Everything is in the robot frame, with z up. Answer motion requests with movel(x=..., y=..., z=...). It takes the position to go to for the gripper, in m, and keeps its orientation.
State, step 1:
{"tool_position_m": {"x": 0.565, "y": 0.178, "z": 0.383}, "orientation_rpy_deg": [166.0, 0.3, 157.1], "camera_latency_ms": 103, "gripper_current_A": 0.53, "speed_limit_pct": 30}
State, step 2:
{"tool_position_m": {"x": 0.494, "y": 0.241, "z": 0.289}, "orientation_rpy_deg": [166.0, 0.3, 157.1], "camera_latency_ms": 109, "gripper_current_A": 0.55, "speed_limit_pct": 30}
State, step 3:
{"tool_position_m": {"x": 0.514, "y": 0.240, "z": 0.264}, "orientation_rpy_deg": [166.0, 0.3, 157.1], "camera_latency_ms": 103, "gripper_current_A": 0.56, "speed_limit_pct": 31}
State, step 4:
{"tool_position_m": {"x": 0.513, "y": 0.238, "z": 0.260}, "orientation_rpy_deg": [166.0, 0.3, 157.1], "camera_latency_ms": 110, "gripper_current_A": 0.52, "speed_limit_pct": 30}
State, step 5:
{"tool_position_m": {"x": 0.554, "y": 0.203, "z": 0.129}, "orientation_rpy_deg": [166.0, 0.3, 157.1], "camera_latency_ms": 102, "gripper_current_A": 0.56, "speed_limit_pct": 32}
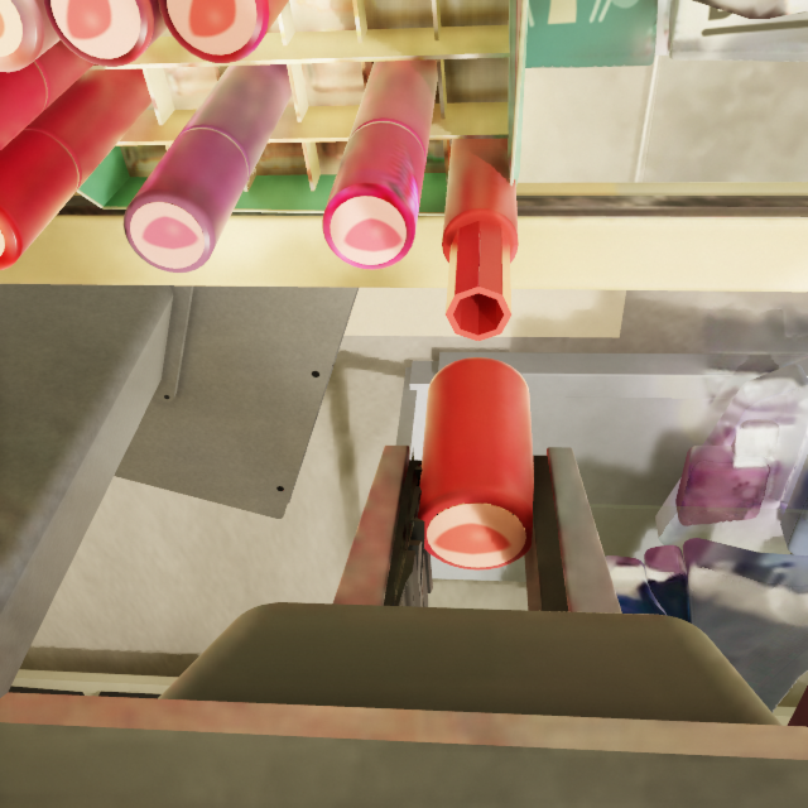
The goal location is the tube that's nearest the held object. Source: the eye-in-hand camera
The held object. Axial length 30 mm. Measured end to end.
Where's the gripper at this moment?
{"x": 0.554, "y": 0.203, "z": 0.129}
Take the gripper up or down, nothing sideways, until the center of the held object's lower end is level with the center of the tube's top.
movel(x=0.554, y=0.203, z=0.100)
